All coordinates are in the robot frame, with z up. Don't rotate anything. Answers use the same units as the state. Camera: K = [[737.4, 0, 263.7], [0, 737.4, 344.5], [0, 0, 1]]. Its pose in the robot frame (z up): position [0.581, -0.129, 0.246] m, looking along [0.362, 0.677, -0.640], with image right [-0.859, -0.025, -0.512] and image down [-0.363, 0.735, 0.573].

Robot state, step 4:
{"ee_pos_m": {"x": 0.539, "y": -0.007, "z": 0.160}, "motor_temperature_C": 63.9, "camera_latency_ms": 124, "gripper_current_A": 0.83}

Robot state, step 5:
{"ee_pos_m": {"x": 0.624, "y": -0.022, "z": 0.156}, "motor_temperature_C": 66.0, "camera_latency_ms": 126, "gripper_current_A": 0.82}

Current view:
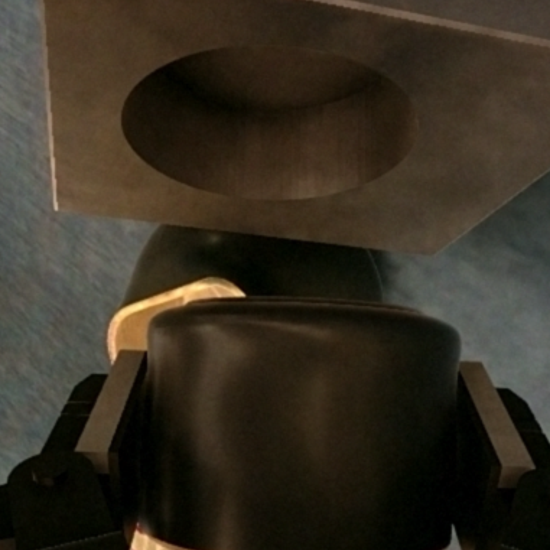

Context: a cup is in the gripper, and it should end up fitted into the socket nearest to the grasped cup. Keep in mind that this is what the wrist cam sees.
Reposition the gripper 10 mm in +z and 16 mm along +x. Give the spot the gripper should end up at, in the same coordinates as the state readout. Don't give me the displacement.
{"x": 0.640, "y": -0.022, "z": 0.166}

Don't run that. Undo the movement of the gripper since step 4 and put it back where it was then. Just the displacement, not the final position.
{"x": -0.085, "y": 0.015, "z": 0.004}

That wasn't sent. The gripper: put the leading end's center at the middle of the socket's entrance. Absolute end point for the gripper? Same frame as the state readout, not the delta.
{"x": 0.645, "y": -0.041, "z": 0.134}
